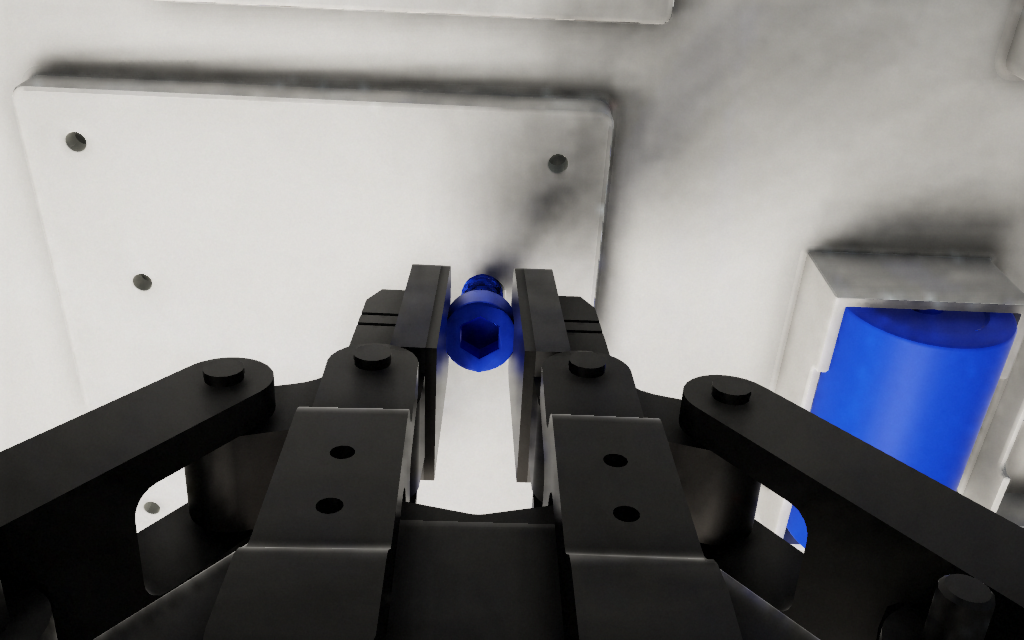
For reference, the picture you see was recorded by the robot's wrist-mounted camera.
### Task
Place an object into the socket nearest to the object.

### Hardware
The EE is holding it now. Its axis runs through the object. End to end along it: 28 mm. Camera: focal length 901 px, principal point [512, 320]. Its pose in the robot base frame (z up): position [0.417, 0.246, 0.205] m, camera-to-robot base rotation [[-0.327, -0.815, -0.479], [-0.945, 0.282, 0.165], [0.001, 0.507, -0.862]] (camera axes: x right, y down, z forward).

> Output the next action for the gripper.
Swing the object's rear end 13° farther from the camera, pivoting on its leading end. Shift the object 2.2 mm farther from the camera. Then slide it straight in.

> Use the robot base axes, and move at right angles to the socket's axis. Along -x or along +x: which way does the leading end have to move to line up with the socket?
-x

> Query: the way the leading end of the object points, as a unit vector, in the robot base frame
[-0.21, 0.09, -0.97]

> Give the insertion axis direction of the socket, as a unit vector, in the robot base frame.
[0.00, 0.00, -1.00]

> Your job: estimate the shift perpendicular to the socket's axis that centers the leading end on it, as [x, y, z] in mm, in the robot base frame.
[-2.2, 0.6, 0.0]
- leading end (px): [482, 293]
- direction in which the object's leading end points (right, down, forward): [-0.01, -0.30, 0.95]
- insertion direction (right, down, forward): [0.00, -0.51, 0.86]
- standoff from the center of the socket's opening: 3.1 mm
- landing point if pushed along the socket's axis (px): [482, 286]
